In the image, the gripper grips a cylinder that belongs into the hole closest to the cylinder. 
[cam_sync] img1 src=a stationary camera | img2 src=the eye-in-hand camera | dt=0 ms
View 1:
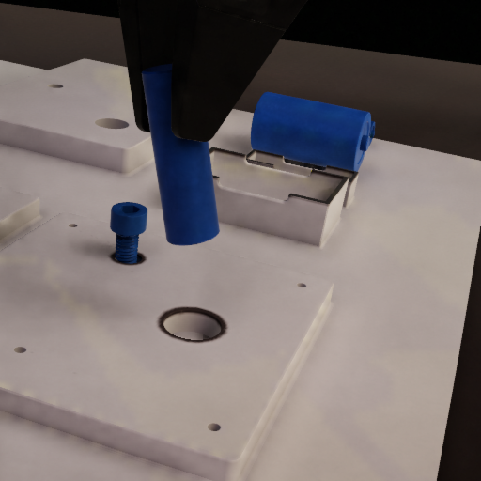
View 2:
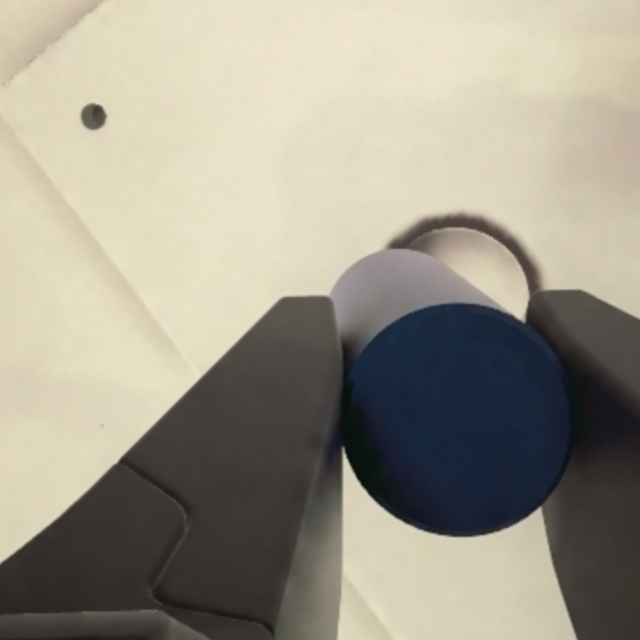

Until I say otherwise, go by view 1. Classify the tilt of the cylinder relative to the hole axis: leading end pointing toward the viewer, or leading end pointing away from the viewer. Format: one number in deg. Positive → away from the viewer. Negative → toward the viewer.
-5

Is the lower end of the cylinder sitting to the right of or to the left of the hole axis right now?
Left

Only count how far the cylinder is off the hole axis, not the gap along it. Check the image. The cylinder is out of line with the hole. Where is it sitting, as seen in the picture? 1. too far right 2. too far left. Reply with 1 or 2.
2

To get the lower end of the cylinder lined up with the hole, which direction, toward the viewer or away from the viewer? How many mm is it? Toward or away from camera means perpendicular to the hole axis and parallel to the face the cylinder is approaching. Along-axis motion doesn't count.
Away, 5 mm

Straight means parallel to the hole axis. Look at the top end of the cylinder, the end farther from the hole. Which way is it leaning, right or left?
Left

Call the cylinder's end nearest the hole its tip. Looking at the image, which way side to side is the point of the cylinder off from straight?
Right
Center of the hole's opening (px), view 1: (192, 324)
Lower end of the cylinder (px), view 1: (193, 237)
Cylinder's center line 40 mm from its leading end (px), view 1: (174, 100)
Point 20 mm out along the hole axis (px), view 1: (198, 267)
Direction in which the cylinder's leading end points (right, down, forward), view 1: [0.11, 0.94, 0.33]
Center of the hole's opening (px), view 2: (455, 299)
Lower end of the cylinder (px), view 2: (400, 326)
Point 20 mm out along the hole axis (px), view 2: (440, 344)
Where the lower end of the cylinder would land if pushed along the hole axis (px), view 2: (431, 258)
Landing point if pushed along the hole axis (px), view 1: (183, 332)

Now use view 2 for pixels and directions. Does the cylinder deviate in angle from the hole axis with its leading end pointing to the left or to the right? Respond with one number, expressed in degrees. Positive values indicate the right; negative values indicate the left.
-12

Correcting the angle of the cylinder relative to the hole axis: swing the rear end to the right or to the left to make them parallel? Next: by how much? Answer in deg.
Left, 12 deg

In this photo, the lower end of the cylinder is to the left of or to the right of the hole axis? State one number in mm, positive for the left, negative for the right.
3
